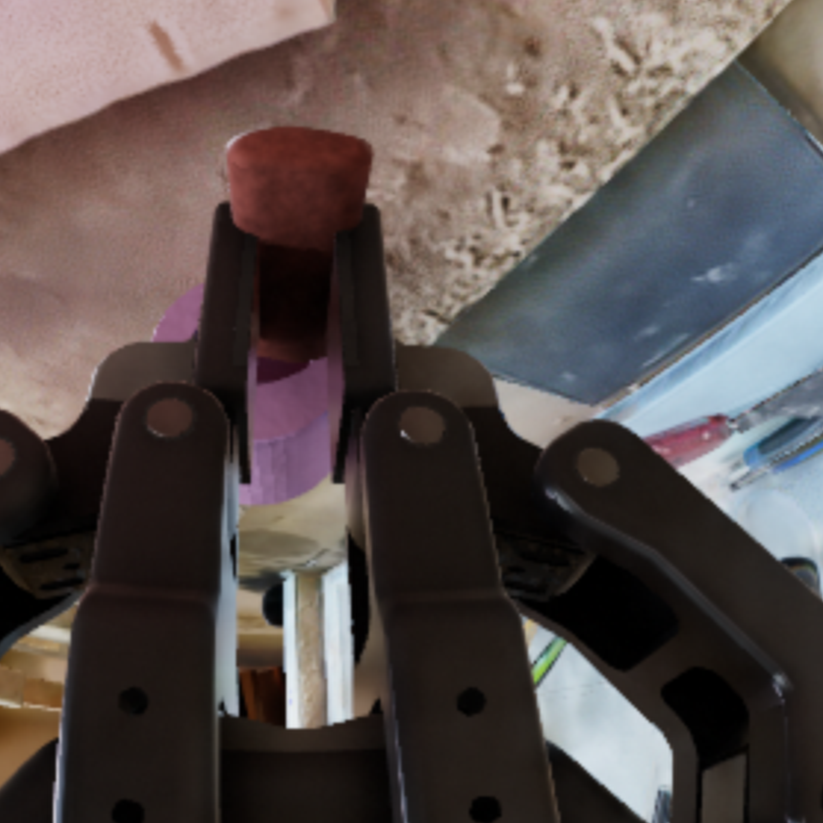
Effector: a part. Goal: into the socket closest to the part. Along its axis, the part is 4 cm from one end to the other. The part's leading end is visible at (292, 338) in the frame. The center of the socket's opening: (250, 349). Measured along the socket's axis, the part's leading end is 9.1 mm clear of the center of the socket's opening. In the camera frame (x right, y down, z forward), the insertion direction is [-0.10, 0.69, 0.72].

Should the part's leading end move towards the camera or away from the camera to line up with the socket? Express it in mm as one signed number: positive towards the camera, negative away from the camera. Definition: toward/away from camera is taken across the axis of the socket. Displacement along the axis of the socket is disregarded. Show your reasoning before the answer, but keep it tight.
Leading end at (292, 338), socket at (250, 349)
Gap along the axis ≈ 9.1 mm
Pushed straight in, it lands at (292, 366)
Its miss has a component of 20.0 px towards the camera
Scale that way ≈ 4.53 px/mm
Offset = 20.0 / 4.53 = 4.4 mm
=> -4.4

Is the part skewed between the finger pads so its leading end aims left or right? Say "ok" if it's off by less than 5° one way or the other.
ok

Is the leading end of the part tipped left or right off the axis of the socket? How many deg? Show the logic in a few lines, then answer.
Leading end at (292, 338)
30 mm back along its center line: (297, 202)
If it were straight, that would be at (291, 215)
The difference has a component of 6.6 px right
At about 7.06 px/mm, that's 6.6 / 7.06 = 0.9 mm
Its back end leans asin(0.9 / 30) = 2° that way, so its leading end points left
=> Left, 2°

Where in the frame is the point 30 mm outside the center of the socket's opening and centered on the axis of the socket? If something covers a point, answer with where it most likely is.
(241, 238)

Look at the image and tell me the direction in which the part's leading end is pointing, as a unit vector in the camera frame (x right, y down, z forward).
[-0.12, 0.75, 0.65]

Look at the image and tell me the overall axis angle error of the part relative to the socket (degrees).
5°
